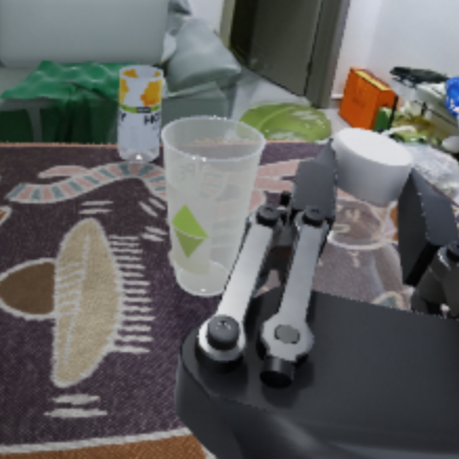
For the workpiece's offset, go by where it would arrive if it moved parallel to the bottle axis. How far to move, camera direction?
3.1 mm toward the camera.
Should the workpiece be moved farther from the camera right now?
No
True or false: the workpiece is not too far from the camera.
False
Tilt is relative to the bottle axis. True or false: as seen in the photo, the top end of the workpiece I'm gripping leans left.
False
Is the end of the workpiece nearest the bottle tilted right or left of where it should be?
left
